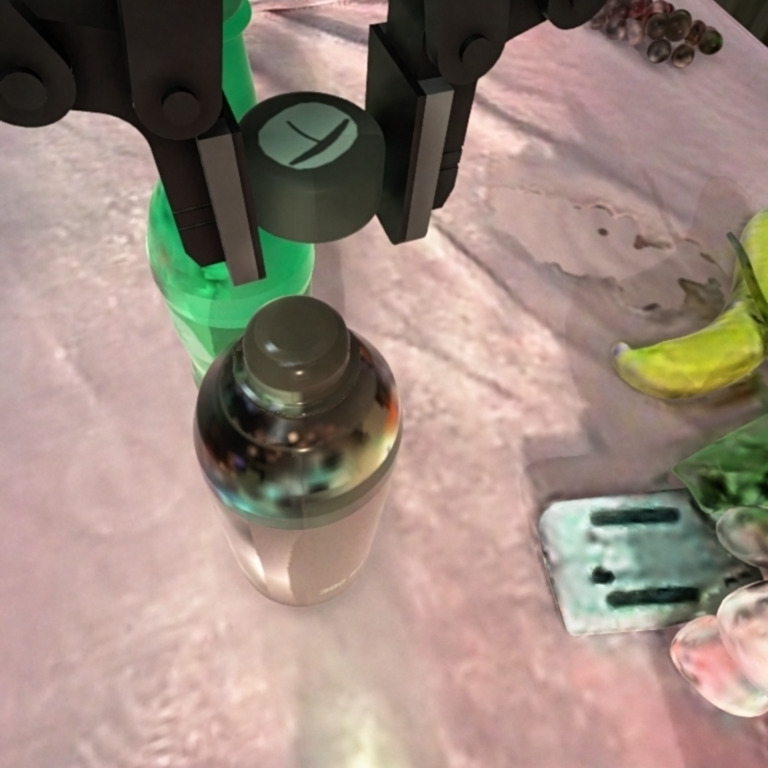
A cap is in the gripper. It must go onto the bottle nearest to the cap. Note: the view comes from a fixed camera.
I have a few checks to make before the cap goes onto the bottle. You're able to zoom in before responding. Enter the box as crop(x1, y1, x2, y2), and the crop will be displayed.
crop(100, 90, 440, 430)
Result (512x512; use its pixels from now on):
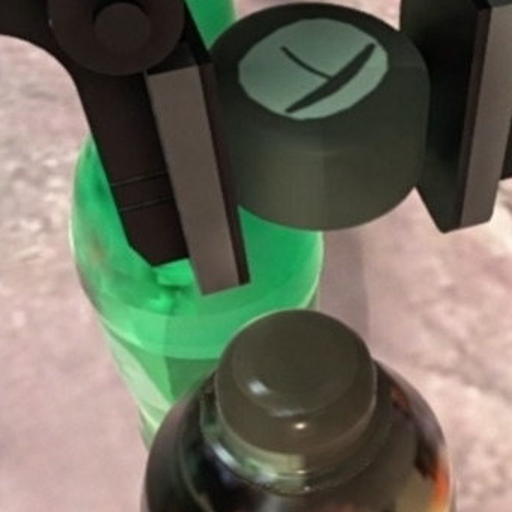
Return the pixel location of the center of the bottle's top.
(294, 356)
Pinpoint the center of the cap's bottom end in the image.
(317, 159)
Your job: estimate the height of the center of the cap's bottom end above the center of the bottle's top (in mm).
28 mm
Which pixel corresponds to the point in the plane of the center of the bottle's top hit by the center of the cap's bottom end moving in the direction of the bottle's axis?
(323, 288)
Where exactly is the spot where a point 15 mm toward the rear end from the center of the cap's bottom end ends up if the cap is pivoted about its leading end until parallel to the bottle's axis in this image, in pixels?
(313, 68)
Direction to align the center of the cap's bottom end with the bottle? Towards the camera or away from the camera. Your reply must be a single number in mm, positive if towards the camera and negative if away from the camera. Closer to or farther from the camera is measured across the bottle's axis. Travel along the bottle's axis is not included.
14
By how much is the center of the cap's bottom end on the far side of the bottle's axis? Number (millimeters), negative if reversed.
14
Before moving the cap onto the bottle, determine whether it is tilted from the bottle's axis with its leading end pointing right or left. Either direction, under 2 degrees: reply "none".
none
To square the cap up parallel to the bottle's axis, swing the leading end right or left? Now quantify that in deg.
0 degrees
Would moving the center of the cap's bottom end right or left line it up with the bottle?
Left
